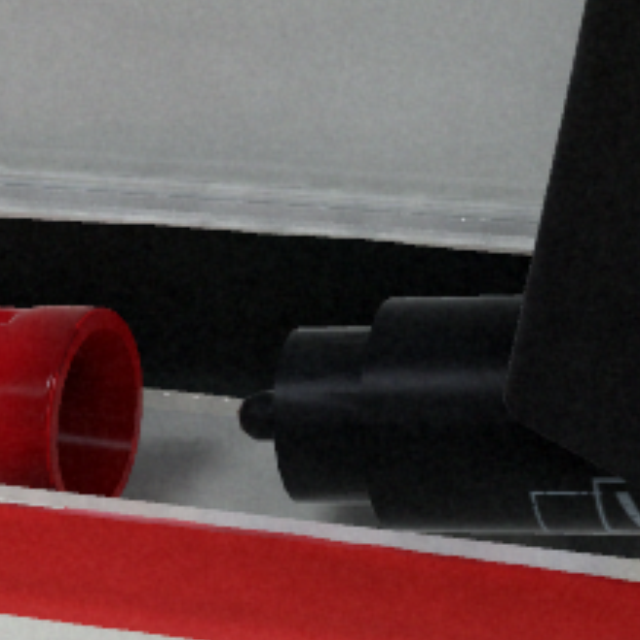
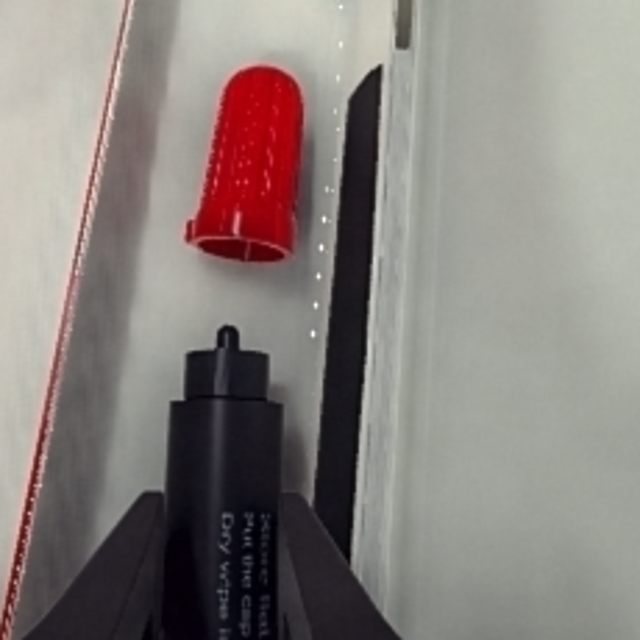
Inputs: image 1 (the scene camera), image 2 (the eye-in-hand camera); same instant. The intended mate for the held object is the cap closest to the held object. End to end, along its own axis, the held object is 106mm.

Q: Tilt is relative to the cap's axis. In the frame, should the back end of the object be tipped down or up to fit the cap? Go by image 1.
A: down

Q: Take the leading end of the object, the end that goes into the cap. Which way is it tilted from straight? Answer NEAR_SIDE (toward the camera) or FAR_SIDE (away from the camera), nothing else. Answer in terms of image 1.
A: NEAR_SIDE

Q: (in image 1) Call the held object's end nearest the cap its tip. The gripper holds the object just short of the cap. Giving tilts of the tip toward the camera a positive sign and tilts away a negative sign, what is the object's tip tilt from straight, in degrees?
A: +3°

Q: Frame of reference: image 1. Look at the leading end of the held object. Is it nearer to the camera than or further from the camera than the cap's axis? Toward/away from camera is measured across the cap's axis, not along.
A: nearer

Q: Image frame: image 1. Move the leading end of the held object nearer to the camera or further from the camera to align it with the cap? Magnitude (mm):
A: further, 2 mm

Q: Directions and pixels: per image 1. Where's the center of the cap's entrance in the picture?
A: [97, 419]

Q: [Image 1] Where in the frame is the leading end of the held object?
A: [239, 416]

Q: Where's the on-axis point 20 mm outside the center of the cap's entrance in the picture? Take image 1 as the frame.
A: [329, 444]

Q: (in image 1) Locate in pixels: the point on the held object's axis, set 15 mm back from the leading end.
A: [424, 415]

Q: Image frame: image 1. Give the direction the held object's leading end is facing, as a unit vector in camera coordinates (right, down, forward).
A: [-0.93, -0.01, 0.36]

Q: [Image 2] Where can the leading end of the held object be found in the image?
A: [228, 323]

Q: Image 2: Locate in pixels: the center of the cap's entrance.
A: [241, 250]

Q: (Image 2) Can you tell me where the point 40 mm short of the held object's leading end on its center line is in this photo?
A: [220, 600]

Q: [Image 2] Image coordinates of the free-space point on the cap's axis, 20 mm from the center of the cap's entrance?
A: [224, 369]

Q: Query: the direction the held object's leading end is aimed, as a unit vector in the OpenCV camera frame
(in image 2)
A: [0.02, -0.94, 0.34]

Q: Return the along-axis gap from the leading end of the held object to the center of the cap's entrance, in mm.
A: 13 mm

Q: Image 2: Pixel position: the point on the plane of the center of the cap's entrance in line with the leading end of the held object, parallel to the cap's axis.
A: [239, 247]

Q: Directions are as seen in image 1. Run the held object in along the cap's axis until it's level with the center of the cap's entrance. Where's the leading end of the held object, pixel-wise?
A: [89, 401]
